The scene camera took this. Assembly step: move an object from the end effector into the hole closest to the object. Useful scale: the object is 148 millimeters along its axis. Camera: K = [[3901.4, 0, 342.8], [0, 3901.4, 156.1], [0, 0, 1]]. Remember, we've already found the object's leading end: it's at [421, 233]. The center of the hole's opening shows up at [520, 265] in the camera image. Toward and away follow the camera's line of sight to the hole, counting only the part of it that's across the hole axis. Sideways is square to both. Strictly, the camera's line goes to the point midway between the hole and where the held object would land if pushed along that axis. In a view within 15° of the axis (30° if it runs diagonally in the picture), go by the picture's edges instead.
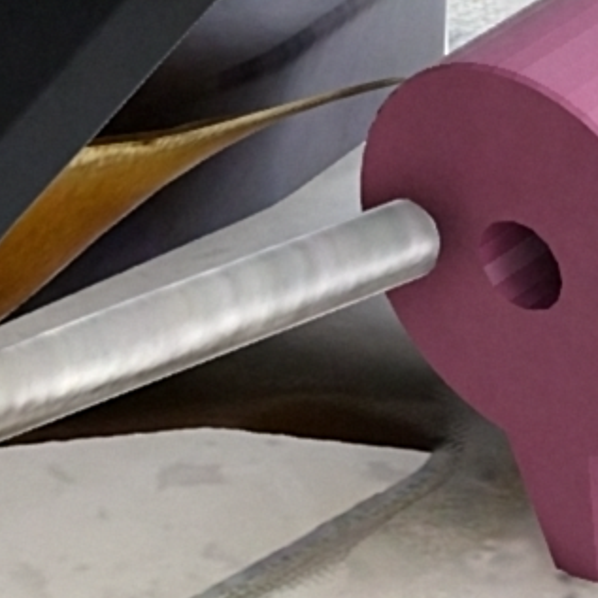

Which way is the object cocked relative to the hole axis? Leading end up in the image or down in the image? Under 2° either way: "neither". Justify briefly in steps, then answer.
Leading end at [421, 233]
30 mm back along its center line: [167, 326]
If it were straight, that would be at [203, 375]
The difference has a component of 60.6 px up in the image
At about 11.13 px/mm, that's 60.6 / 11.13 = 5.4 mm
Its tail end leans asin(5.4 / 30) = 10° that way, so its leading end points down in the image
Answer: down
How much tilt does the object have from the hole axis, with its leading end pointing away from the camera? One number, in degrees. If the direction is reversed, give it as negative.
-2
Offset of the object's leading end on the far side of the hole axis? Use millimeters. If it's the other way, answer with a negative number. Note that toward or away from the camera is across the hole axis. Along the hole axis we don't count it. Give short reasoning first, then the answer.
Leading end at [421, 233], hole at [520, 265]
Gap along the axis ≈ 3.5 mm
Pushed straight in, it lands at [445, 217]
Its miss has a component of 35.7 px farther from the camera
Scale that way ≈ 6.75 px/mm
Offset = 35.7 / 6.75 = 5.3 mm
Answer: 5.3
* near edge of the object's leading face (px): [441, 219]
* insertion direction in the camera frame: [0.67, -0.41, 0.62]
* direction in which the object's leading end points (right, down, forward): [0.77, -0.27, 0.57]
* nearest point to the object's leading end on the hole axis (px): [496, 281]
